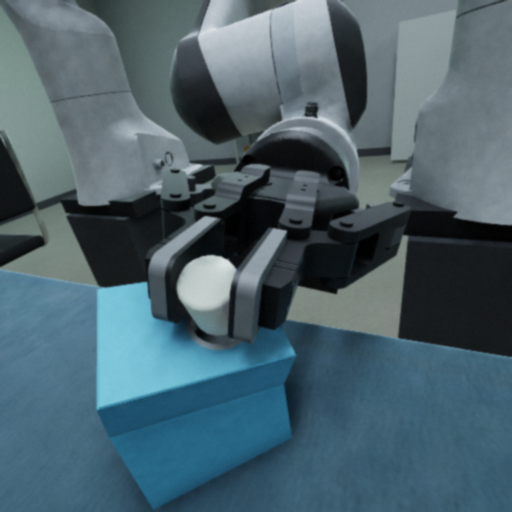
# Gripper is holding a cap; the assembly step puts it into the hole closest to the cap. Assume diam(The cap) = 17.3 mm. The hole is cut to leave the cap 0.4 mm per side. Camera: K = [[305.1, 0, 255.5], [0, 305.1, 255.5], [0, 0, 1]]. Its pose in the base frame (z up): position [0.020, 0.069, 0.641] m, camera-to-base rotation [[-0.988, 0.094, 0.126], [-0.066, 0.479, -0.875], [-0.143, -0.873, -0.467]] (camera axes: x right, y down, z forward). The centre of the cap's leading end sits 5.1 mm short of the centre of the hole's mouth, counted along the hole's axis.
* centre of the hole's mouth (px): (218, 320)
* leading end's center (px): (220, 310)
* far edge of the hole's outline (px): (220, 300)
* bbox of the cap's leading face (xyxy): [194, 287, 246, 336]
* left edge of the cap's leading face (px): (194, 310)
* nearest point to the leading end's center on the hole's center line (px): (219, 311)
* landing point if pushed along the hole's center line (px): (219, 320)
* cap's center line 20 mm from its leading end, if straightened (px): (225, 267)

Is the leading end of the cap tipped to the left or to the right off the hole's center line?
right

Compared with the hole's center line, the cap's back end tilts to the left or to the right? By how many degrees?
left, 13°

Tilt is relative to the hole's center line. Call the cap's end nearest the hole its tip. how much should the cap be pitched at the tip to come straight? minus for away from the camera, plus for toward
+17°

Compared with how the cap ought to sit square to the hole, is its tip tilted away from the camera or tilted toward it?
Away from the camera

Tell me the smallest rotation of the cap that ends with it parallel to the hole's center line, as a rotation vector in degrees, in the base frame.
[16, -11, 7]

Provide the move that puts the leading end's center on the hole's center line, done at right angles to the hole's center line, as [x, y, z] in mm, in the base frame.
[0.3, 0.3, 0.0]

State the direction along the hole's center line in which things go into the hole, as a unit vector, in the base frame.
[0.30, -0.20, -0.93]

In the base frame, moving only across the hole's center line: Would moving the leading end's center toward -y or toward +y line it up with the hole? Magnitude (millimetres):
0 mm

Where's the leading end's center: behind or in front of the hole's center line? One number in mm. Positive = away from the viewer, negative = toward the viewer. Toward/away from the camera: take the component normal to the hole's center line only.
0
